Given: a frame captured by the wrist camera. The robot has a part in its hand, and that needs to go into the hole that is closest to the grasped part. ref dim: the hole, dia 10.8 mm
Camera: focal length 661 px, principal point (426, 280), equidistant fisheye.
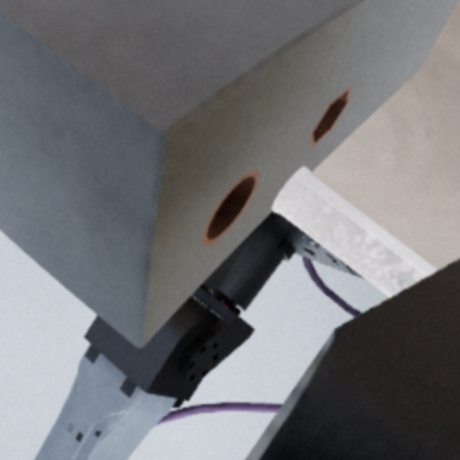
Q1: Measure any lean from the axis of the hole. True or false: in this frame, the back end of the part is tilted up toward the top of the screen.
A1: False
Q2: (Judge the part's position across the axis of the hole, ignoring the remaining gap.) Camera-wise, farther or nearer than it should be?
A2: Nearer
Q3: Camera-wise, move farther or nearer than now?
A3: Farther
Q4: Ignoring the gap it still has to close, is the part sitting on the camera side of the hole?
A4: Yes
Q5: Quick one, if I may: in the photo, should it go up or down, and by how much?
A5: Down, 7 mm
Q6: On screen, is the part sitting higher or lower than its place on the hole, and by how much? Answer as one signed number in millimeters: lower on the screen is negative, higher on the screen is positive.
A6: +7 mm
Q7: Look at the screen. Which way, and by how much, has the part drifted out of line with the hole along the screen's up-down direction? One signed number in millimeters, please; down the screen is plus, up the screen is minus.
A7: -7 mm
